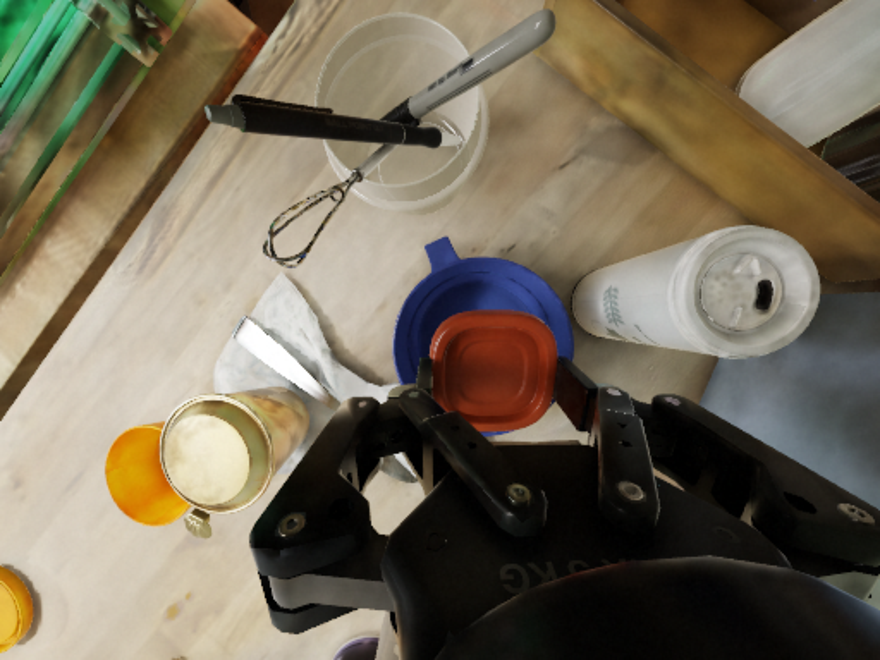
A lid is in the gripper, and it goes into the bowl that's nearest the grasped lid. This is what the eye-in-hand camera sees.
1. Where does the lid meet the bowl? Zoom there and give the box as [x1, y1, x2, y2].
[280, 210, 680, 610]
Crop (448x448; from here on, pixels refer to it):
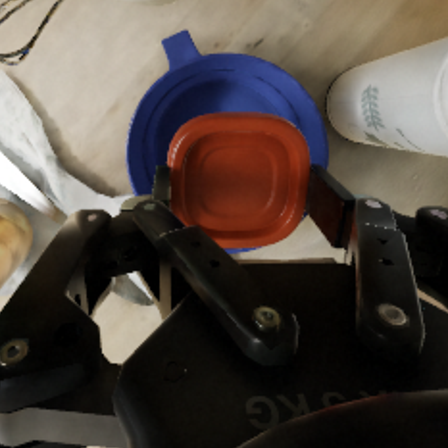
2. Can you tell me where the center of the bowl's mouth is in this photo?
[224, 154]
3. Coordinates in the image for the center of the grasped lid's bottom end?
[235, 179]
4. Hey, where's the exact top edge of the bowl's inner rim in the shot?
[225, 56]
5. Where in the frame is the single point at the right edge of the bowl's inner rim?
[325, 155]
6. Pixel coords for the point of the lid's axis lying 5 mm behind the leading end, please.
[237, 183]
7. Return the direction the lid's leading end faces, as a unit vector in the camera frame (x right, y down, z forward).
[-0.02, -0.26, 0.97]
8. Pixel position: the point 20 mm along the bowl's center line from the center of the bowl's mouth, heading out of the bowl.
[226, 159]
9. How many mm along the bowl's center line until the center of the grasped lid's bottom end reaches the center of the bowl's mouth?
Can't tell exactly from nearly end-on: probably 7 to 26 mm. A look from the side would settle it.
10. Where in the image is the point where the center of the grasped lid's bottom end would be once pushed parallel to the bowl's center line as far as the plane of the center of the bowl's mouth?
[233, 175]
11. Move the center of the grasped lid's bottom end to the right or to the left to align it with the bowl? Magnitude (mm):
5.0 mm left
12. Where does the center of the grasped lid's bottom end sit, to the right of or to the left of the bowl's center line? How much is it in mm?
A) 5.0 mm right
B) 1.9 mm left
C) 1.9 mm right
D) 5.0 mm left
A
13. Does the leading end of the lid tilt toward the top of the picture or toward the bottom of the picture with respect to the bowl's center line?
up
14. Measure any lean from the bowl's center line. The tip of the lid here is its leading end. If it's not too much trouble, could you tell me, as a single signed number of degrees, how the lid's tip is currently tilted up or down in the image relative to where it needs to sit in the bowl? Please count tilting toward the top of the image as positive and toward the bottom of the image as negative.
+11.8°
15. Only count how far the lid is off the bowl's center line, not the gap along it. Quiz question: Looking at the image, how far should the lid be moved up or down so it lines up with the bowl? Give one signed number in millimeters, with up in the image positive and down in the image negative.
+10.7 mm
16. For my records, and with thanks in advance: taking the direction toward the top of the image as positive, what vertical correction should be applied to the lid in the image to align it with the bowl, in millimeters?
+10.7 mm
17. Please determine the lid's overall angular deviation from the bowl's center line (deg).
13.3
